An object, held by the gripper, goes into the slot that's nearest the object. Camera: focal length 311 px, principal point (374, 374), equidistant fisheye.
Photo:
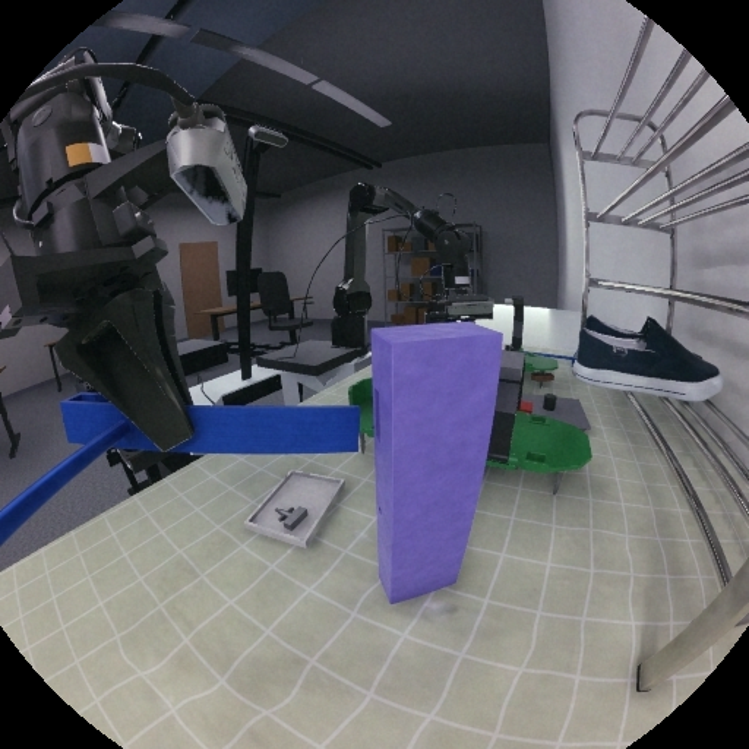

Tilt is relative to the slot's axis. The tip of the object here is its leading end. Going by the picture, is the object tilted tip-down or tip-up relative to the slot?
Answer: tip-down
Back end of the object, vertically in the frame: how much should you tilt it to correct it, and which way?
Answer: 7.4°, down
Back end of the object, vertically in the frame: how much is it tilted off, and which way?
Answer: 7.4°, up
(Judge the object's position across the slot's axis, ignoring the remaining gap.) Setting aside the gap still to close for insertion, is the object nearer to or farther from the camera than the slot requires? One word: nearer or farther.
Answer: farther
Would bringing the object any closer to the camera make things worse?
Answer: No
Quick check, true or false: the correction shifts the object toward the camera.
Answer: True
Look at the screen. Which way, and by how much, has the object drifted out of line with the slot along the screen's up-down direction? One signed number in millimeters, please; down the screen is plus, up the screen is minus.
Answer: +4.5 mm
